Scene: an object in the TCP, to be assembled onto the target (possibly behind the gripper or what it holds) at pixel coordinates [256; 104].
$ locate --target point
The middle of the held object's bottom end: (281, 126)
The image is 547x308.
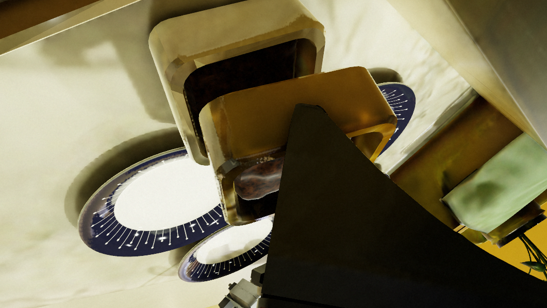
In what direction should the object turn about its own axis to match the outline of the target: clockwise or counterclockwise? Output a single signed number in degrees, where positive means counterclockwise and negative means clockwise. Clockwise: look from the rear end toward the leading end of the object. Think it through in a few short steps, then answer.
Across its leading end, its midline runs from (209, 144) to (346, 109)
Matched to the target, that would run from (209, 144) to (346, 109)
So it's rolled about 0°
Answer: 0
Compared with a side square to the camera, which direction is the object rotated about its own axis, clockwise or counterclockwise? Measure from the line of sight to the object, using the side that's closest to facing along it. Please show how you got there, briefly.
Across its leading end, its midline runs from (209, 144) to (346, 109)
Square to the camera, that would run from (214, 153) to (348, 98)
So it's rolled about 16° clockwise
Answer: clockwise
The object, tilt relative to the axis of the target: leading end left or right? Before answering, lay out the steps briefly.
Leading end at (281, 126)
10 mm back along its center line: (287, 139)
If it were straight, that would be at (289, 137)
The difference has a component of 2.6 px left
At about 1.71 px/mm, that's 2.6 / 1.71 = 1.5 mm
Its rear end leans asin(1.5 / 10) = 9° that way, so its leading end points right
Answer: right
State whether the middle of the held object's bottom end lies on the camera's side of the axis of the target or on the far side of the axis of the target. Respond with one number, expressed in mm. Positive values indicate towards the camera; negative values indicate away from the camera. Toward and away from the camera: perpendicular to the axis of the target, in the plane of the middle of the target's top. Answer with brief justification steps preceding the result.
Leading end at (281, 126), target at (256, 104)
Gap along the axis ≈ 16.2 mm
Pushed straight on, it lands at (270, 108)
Its miss has a component of 10.3 px away from the camera
Scale that way ≈ 1.04 px/mm
Offset = 10.3 / 1.04 = 9.9 mm
Answer: -9.9
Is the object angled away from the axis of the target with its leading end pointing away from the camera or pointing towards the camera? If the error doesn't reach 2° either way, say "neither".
towards
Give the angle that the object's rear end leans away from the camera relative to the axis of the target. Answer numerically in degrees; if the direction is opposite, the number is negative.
5
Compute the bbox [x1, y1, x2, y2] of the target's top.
[161, 20, 330, 172]
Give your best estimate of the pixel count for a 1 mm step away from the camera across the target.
1.1
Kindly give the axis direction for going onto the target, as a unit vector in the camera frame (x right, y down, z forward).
[-0.45, -0.71, 0.53]
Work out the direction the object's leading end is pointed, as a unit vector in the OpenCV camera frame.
[-0.34, -0.82, 0.46]
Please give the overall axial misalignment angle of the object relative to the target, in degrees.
10°
